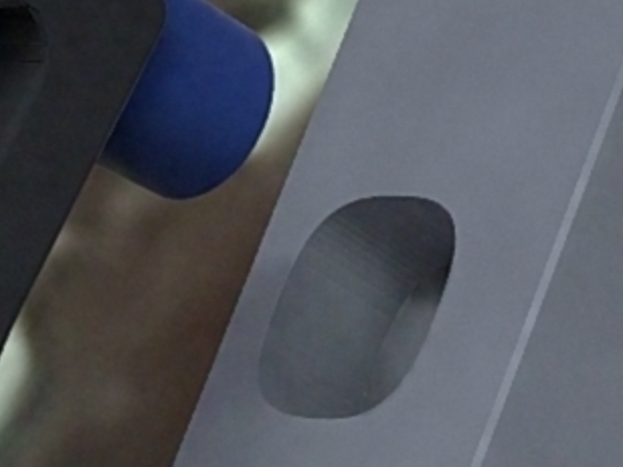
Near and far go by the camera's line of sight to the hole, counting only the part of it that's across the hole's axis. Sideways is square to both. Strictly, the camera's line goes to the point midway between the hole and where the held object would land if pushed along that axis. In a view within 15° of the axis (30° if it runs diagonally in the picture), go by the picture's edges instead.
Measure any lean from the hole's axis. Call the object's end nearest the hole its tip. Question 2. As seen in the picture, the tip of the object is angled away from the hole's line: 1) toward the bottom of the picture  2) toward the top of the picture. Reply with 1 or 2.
2

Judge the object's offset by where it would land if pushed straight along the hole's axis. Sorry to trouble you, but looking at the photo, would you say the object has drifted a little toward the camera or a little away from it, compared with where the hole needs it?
toward

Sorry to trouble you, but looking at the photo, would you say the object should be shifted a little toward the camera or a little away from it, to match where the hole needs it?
away

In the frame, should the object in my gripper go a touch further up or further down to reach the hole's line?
down

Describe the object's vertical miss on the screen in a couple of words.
Too far up

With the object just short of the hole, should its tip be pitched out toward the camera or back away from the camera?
Out toward the camera

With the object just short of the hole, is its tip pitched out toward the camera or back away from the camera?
Back away from the camera
